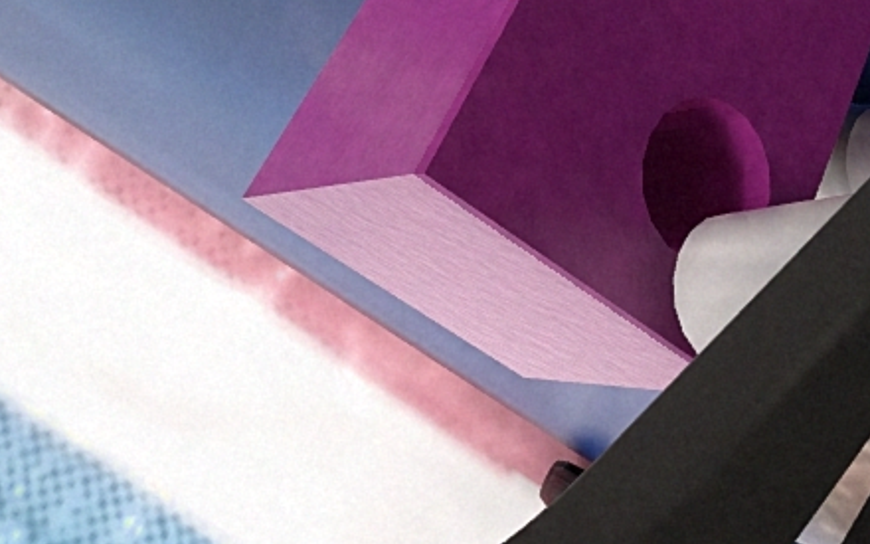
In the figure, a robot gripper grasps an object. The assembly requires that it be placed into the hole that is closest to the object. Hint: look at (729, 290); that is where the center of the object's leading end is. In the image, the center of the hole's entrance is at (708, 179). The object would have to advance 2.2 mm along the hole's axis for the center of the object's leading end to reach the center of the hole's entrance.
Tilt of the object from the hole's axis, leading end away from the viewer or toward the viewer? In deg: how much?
Toward, 3°

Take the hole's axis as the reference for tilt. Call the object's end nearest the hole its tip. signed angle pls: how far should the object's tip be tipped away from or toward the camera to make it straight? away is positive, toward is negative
+3°

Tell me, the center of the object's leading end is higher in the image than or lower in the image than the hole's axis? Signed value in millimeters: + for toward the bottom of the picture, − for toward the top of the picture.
8.5

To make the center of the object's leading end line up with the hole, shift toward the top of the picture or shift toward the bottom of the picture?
Up

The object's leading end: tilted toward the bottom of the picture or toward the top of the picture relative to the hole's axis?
Down

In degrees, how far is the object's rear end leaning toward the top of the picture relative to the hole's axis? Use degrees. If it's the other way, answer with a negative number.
4
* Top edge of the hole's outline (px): (704, 96)
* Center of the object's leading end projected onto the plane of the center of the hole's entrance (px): (711, 290)
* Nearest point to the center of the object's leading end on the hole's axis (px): (726, 177)
